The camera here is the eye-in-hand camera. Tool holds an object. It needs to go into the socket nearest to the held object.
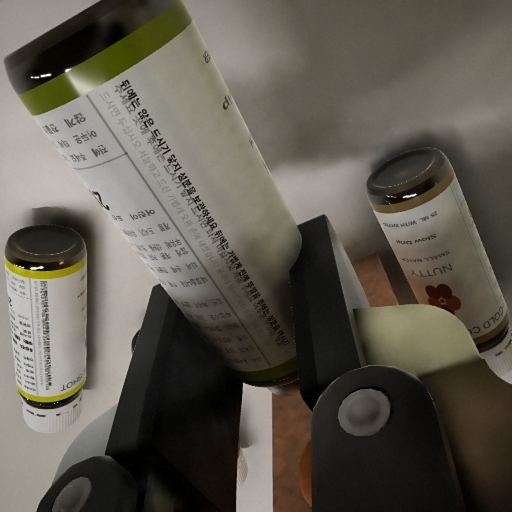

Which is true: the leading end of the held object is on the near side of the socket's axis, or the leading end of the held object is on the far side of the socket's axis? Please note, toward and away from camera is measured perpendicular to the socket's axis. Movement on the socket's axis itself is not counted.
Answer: Far side
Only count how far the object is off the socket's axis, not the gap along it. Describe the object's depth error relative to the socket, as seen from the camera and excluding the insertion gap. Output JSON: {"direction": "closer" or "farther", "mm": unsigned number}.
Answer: {"direction": "farther", "mm": 7.6}
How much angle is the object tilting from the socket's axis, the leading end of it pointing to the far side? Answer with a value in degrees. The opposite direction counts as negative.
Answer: 7
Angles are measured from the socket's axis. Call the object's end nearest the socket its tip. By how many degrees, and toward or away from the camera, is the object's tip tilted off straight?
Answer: 7 degrees, away from the camera.
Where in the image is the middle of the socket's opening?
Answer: (354, 461)
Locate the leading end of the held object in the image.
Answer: (297, 361)
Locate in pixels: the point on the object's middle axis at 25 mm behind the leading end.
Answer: (241, 273)
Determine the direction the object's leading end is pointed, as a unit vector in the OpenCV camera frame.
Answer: [0.43, 0.73, 0.53]
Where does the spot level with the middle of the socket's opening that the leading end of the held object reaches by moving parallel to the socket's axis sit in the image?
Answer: (338, 436)
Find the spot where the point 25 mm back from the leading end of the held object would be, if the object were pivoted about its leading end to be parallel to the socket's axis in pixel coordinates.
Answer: (243, 263)
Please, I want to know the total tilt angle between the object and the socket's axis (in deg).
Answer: 7
